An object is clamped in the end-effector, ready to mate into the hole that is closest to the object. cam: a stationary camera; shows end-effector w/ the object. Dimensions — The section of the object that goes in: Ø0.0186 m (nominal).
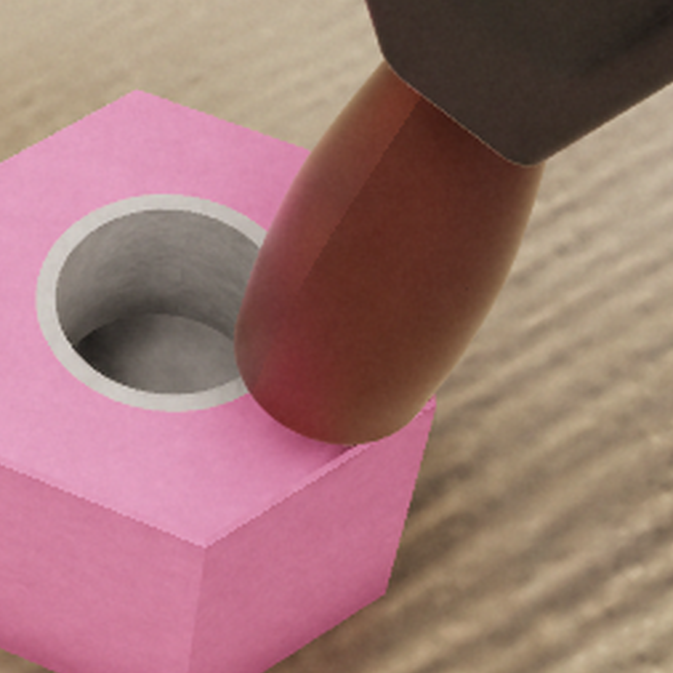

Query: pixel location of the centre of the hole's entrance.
x=168, y=299

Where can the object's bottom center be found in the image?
x=330, y=359

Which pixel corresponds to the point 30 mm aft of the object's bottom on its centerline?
x=436, y=165

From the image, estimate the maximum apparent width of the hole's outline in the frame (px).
229 px

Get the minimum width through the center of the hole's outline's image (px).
184 px

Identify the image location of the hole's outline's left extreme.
x=56, y=282

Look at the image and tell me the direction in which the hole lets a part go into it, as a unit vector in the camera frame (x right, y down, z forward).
[0.03, 0.58, 0.81]

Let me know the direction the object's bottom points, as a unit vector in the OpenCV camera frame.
[-0.11, 0.51, 0.85]

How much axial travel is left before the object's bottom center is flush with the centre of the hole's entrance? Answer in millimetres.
1.5 mm

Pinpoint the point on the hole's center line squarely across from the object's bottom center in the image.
x=169, y=289

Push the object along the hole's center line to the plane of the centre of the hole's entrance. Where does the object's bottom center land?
x=328, y=368

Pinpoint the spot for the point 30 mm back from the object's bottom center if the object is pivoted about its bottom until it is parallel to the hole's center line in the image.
x=375, y=136

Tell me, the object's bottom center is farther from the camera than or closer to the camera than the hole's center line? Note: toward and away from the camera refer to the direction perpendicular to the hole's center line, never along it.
closer

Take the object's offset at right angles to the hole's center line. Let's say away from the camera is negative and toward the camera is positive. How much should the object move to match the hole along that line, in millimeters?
-4.8 mm

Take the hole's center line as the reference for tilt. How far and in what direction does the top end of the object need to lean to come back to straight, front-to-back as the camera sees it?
3° away from the camera

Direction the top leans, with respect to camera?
Toward the camera.

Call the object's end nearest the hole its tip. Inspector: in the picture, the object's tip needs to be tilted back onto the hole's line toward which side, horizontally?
Right
